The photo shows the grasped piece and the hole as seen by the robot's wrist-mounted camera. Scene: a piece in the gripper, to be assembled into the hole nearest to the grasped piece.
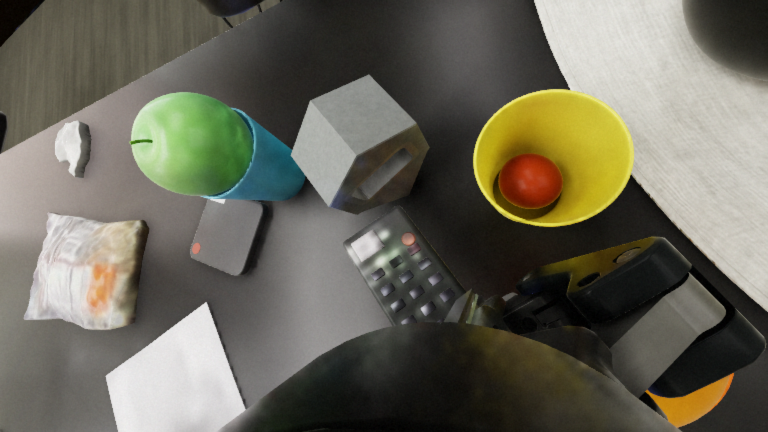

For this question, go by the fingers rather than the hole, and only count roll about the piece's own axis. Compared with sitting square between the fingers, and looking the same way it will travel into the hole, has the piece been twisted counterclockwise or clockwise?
clockwise

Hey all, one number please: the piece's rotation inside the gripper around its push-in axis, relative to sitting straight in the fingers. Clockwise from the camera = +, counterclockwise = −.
9°

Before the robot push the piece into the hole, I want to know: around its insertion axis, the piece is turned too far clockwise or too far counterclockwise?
Too far clockwise

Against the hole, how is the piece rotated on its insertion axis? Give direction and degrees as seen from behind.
Clockwise 14°

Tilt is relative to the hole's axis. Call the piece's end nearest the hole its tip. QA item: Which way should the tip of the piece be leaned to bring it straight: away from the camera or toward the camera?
The tip should be leaned 6° toward the camera.

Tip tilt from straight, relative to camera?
6° away from the camera.

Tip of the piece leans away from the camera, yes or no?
Yes

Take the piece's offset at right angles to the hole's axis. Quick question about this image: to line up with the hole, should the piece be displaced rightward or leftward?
It should be displaced rightward.

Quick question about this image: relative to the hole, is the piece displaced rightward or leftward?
It's displaced leftward.

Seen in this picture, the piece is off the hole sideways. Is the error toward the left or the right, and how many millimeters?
Toward the left, 27.0 mm

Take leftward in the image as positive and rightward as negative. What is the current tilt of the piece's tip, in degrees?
-3°

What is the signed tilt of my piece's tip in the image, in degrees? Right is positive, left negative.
3°

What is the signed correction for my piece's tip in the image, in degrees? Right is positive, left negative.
-3°
